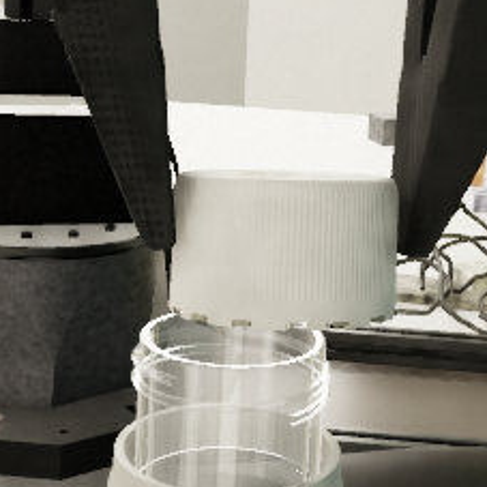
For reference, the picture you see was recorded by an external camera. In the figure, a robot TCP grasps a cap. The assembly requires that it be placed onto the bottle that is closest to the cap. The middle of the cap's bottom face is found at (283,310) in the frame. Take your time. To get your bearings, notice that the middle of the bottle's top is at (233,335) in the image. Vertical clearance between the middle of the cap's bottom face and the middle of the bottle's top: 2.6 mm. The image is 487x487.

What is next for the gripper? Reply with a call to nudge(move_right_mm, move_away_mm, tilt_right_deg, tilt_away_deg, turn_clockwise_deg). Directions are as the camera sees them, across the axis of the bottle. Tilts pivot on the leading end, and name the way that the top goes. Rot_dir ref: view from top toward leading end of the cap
nudge(-6.4, -3.5, 1, -9, 0)

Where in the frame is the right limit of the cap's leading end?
(397,313)

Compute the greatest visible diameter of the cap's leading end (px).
229

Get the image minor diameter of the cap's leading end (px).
37

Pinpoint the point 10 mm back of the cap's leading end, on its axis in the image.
(285,236)

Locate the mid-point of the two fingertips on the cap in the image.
(288,253)

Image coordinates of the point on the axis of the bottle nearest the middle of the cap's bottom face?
(234,316)

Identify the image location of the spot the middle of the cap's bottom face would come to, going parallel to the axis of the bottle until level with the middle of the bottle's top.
(282,329)
